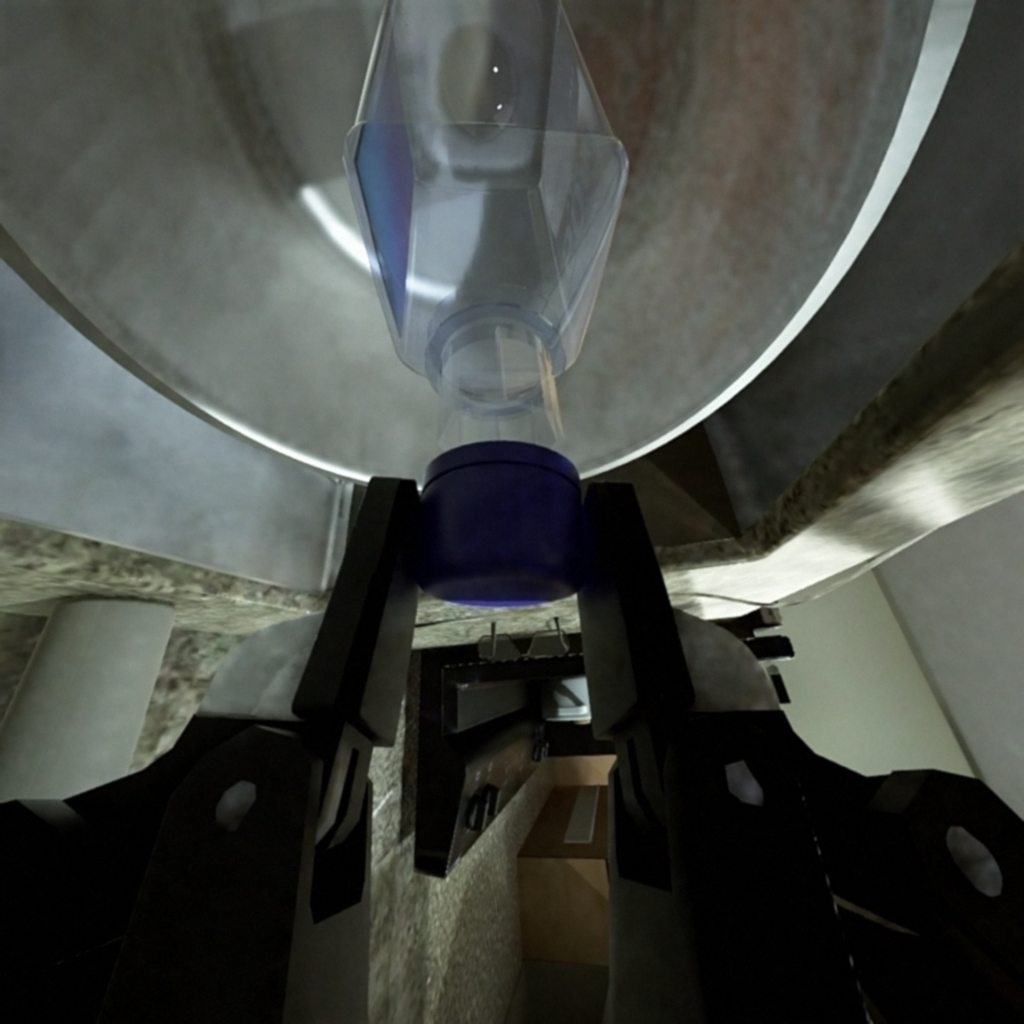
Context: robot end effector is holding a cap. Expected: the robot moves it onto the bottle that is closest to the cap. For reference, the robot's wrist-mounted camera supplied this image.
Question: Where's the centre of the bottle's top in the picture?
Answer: [501, 442]
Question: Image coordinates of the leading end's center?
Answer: [501, 487]
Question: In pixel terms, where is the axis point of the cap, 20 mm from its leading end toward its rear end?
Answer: [501, 583]
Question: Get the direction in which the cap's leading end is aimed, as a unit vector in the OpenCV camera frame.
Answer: [-0.01, -0.90, 0.43]
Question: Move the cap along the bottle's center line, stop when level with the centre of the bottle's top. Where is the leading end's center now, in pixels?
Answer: [499, 450]
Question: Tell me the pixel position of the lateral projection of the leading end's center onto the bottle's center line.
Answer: [504, 479]
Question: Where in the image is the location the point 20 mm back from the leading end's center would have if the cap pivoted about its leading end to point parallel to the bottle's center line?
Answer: [508, 583]
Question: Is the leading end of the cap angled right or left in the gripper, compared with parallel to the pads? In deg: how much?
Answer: 0°
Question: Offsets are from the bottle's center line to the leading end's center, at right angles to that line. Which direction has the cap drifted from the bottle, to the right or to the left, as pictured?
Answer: It has drifted to the left.
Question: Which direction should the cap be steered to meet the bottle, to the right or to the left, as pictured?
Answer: It should be steered to the right.
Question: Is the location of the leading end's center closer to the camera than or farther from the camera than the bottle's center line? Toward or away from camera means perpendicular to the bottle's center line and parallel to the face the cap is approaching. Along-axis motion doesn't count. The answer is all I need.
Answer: farther
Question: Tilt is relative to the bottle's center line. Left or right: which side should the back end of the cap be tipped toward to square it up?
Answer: Right
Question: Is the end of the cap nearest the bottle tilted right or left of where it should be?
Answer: right
